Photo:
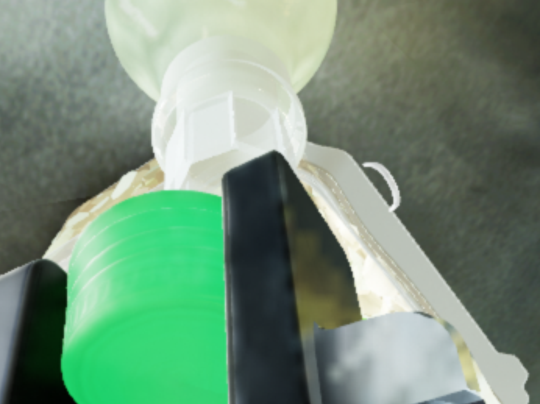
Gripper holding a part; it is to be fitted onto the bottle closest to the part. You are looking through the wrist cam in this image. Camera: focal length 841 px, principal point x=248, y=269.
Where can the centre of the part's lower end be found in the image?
x=176, y=265
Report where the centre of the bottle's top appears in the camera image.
x=233, y=199
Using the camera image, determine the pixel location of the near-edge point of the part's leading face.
x=172, y=181
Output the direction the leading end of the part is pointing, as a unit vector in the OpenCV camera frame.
[-0.08, -0.67, 0.74]
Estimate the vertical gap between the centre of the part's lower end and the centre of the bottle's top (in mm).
23 mm
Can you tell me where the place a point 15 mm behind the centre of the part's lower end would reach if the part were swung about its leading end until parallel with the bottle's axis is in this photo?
x=174, y=354
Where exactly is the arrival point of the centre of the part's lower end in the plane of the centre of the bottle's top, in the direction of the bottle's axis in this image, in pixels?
x=179, y=162
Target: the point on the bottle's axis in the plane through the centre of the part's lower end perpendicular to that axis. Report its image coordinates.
x=240, y=304
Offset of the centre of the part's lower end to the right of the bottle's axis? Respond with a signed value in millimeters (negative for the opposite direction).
-8
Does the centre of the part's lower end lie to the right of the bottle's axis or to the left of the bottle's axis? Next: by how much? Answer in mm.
Left, 8 mm
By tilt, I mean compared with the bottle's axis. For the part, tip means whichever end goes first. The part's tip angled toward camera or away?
toward
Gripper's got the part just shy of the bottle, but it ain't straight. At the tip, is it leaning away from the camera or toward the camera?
Toward
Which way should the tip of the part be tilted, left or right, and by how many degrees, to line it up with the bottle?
Right, 2 degrees
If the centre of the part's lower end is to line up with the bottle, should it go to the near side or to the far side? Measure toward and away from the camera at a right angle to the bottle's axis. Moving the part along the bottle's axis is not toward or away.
Far side
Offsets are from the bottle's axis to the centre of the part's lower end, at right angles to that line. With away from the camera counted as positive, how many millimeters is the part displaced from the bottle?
-7 mm
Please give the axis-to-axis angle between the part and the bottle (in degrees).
3°
